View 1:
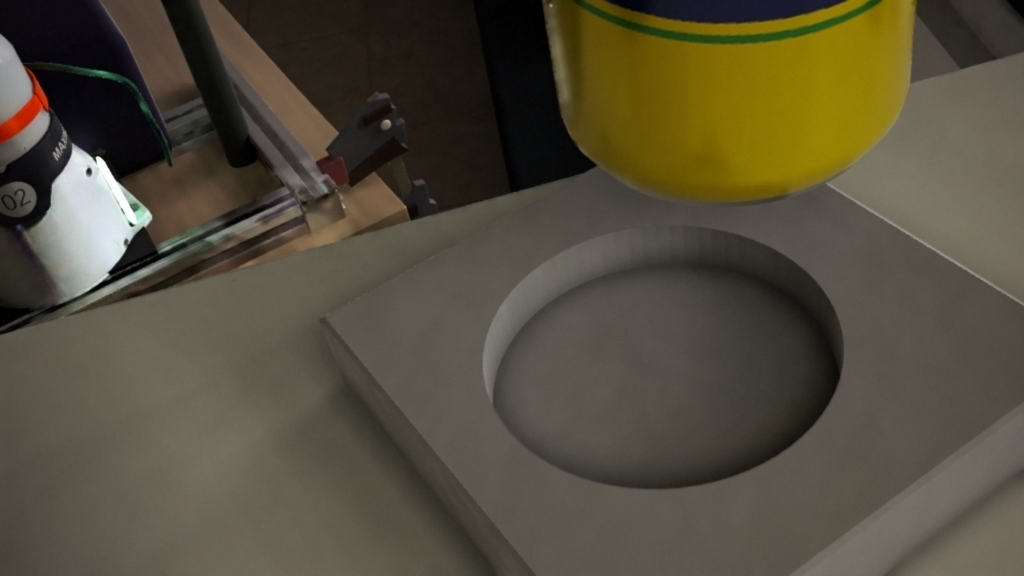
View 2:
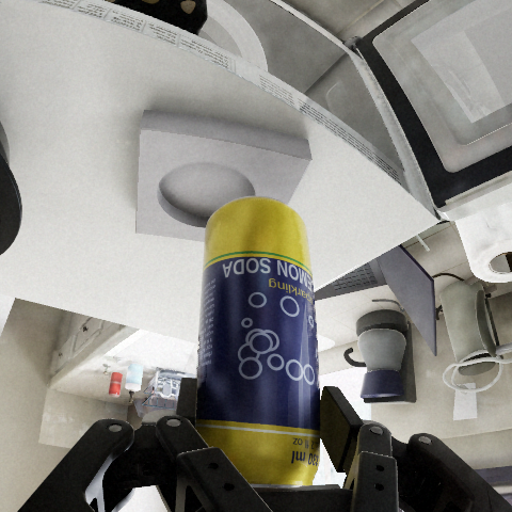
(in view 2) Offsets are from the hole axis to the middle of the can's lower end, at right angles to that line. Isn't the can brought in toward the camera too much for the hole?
Yes
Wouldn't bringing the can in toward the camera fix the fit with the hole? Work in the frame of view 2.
No
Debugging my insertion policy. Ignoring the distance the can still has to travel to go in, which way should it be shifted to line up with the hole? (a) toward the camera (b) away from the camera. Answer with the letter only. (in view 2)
b
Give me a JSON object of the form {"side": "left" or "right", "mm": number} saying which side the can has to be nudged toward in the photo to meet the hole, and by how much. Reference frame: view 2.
{"side": "left", "mm": 30.5}
